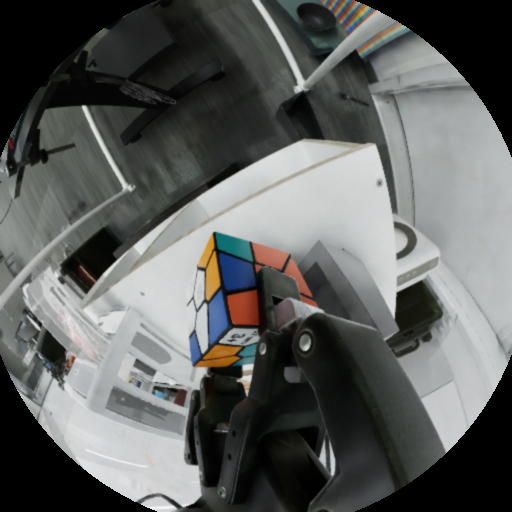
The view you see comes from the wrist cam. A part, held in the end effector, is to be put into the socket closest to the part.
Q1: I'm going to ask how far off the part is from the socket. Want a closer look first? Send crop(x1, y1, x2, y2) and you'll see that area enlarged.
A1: crop(140, 180, 410, 450)
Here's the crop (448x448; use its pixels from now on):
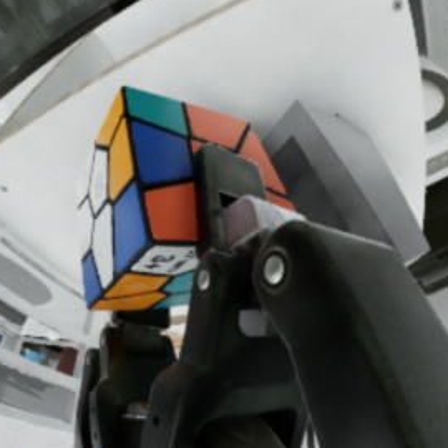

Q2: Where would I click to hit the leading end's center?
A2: (233, 215)

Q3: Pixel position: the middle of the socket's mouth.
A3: (277, 229)

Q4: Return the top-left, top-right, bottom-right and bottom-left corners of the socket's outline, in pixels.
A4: (292, 134), (362, 252), (258, 314), (219, 210)

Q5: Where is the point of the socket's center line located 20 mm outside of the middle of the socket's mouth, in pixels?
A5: (246, 229)

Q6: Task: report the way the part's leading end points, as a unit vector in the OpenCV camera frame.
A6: [0.83, 0.21, 0.52]

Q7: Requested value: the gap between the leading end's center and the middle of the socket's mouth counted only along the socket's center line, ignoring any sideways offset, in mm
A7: 24.2 mm

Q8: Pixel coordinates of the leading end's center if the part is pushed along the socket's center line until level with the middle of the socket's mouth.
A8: (272, 216)

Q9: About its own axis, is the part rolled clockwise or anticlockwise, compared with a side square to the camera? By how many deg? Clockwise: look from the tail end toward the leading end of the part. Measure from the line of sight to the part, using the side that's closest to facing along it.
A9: Anticlockwise, 34°

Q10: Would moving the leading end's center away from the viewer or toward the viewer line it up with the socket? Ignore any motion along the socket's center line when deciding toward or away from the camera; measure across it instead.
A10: Toward
